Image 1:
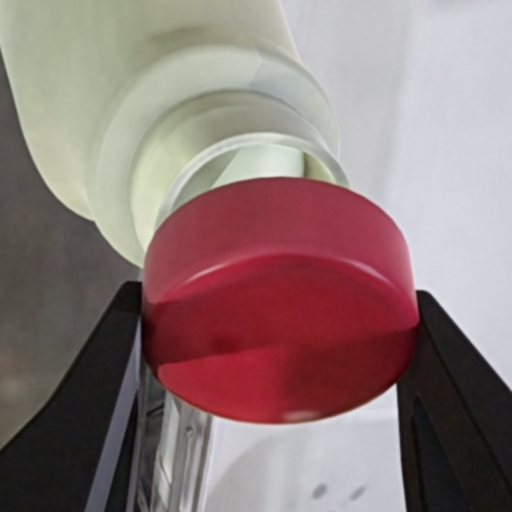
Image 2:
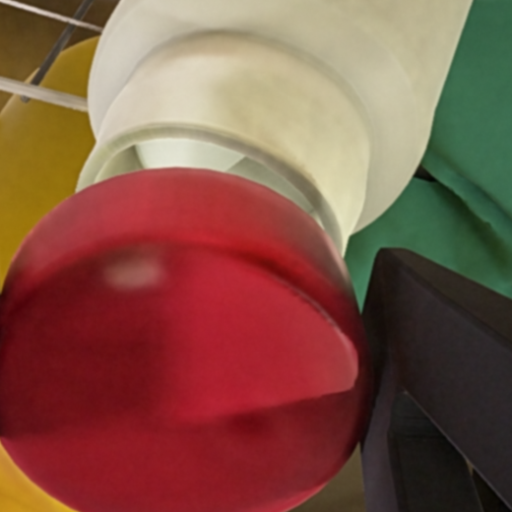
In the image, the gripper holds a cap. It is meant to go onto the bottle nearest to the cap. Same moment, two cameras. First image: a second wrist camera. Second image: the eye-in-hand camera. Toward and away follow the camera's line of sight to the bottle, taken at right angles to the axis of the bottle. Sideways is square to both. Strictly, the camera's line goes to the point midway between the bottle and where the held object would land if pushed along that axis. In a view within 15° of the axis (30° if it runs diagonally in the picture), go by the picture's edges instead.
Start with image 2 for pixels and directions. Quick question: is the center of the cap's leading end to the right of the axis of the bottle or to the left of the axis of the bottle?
Right

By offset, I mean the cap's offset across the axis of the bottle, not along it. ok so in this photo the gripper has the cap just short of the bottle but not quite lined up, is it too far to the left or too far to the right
too far to the right

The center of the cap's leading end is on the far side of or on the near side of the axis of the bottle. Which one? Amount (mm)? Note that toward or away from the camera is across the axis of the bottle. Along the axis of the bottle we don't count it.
0.0 mm

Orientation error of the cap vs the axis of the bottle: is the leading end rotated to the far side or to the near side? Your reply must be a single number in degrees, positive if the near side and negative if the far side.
-20

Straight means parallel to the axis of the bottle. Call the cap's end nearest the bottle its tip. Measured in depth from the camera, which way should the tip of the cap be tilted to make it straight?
Toward the camera

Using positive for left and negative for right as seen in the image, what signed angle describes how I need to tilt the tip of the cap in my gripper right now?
-12°

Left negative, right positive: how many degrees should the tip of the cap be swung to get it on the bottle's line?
12°

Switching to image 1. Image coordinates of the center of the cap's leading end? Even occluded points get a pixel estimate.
[277, 272]

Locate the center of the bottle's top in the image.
[255, 228]

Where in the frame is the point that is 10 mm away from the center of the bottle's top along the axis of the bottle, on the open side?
[275, 261]

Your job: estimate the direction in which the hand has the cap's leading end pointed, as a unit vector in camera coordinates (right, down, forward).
[-0.02, -0.66, 0.75]

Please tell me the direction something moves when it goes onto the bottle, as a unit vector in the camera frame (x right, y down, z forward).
[-0.30, -0.41, 0.86]

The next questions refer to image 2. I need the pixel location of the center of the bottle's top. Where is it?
[200, 238]

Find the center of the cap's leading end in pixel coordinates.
[174, 326]

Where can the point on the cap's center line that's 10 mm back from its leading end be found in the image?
[173, 384]

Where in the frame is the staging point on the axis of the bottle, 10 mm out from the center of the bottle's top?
[175, 299]

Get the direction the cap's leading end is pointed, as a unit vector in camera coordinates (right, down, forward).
[0.10, -0.55, 0.83]

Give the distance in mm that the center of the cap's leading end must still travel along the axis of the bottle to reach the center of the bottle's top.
13.5 mm

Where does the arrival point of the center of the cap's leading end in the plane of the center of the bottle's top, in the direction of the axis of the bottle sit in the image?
[207, 241]

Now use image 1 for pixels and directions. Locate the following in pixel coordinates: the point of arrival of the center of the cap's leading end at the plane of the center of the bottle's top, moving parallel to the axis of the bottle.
[250, 228]
